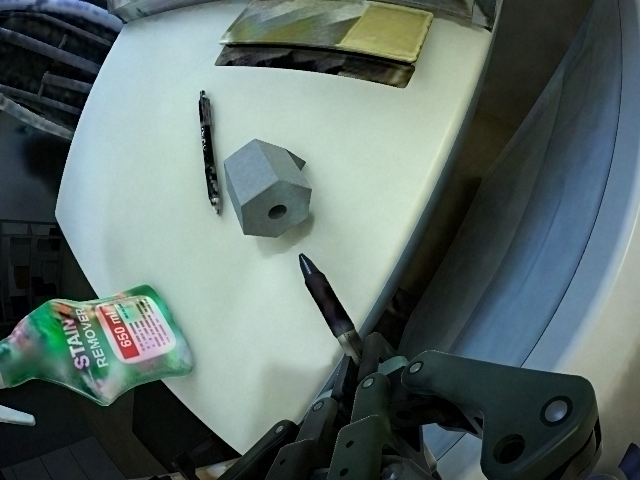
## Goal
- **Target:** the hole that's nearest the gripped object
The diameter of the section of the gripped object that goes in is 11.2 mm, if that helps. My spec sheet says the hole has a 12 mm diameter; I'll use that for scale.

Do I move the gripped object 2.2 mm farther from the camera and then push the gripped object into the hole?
Not yet. That move goes the wrong way. Swing the gripped object's tail end 4 degrees closer to the camera, pivoting on its leading end. Shift the gripped object 2.2 mm closer to the camera. Then push it straight in.

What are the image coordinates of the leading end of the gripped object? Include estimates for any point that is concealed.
(300, 254)

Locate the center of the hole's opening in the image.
(277, 212)

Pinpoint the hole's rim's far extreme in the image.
(280, 217)

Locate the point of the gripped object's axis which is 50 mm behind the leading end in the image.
(346, 337)

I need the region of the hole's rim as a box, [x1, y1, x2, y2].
[268, 204, 286, 219]

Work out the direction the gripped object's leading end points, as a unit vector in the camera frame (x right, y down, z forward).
[-0.46, -0.76, 0.45]

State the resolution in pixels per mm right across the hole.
1.7

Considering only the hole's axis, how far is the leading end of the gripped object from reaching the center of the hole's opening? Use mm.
31.8 mm

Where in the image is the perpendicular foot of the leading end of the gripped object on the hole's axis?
(298, 253)

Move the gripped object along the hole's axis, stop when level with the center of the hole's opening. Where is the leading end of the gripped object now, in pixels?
(279, 213)

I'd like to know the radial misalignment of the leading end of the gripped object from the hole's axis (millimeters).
2.2 mm

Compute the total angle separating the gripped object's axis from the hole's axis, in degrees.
4 degrees
